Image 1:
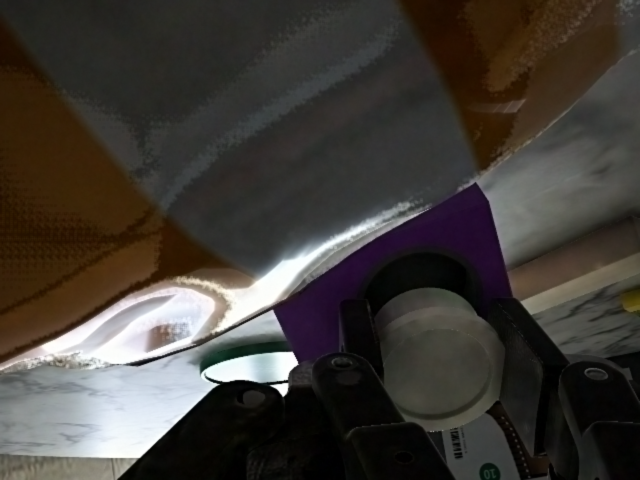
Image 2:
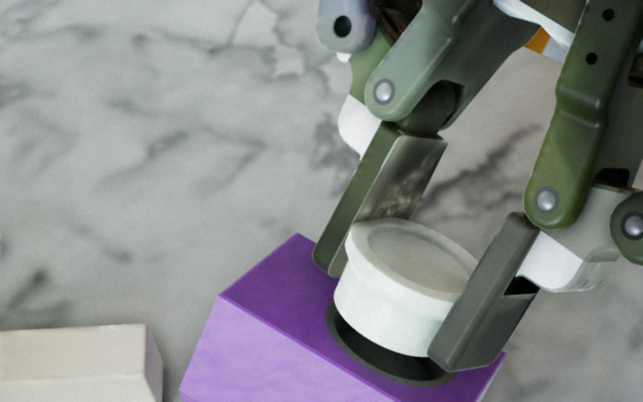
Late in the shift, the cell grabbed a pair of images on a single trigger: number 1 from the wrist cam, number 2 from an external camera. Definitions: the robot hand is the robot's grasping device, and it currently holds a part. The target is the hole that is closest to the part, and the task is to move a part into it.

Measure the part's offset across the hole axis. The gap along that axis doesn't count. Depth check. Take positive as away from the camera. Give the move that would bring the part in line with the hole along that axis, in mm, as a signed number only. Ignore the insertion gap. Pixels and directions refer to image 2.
+5
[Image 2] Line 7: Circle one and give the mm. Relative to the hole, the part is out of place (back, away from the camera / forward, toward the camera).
Forward, toward the camera, 5 mm
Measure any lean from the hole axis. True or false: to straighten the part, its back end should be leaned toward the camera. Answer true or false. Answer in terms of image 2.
true
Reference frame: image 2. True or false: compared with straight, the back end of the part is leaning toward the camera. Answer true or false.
false
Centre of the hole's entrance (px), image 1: (419, 301)
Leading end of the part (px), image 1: (424, 335)
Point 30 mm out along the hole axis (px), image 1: (444, 375)
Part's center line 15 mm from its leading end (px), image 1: (435, 371)
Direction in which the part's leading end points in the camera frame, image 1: [-0.03, -0.44, 0.90]
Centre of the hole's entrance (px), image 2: (393, 338)
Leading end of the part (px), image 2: (391, 318)
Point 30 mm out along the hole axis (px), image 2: (445, 234)
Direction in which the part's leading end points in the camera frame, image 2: [-0.37, 0.84, 0.41]
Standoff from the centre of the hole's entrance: 8 mm
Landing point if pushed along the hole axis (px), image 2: (379, 343)
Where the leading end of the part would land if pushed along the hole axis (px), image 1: (418, 318)
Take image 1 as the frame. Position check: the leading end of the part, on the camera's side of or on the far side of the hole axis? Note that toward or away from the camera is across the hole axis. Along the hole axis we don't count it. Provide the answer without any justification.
Far side
